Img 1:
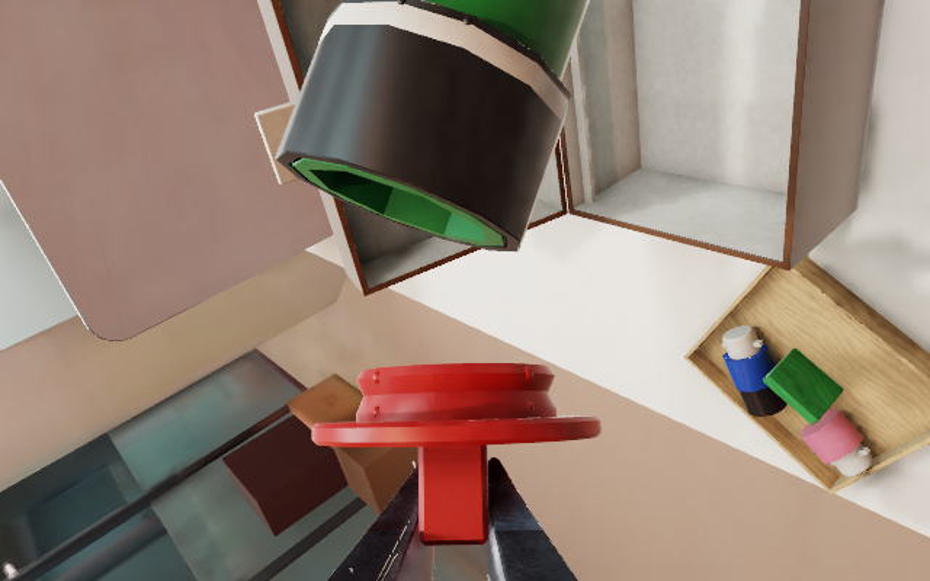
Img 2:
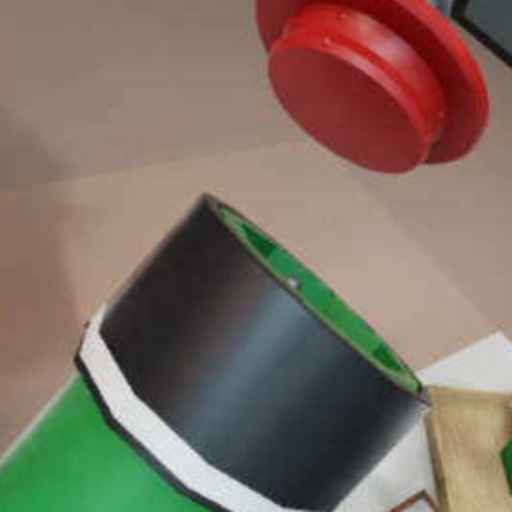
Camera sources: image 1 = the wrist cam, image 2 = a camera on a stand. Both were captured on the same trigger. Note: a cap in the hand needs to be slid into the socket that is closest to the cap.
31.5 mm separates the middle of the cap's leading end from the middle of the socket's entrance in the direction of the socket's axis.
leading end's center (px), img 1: x=455, y=370
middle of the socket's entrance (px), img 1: x=400, y=207
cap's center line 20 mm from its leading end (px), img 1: x=458, y=469
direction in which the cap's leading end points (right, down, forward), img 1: [-0.03, -0.98, 0.18]
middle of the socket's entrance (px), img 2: x=325, y=300
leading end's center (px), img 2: x=344, y=116
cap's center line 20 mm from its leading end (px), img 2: x=386, y=47
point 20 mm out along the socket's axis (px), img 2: x=393, y=226
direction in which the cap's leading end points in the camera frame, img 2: [-0.47, 0.86, -0.19]
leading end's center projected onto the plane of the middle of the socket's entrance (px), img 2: x=251, y=221
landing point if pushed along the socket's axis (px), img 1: x=505, y=229

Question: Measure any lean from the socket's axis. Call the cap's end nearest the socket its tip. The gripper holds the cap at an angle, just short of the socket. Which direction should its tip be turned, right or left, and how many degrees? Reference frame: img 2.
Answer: Left, 11 degrees

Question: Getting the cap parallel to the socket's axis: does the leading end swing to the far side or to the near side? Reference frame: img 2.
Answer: far side

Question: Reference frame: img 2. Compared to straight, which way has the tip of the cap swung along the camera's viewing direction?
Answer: Toward the camera

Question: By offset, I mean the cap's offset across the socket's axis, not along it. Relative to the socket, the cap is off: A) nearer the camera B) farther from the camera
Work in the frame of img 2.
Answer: B

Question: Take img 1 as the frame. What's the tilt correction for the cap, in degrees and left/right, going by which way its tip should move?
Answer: 20° right

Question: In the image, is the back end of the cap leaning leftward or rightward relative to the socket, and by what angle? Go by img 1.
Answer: Rightward, 20°
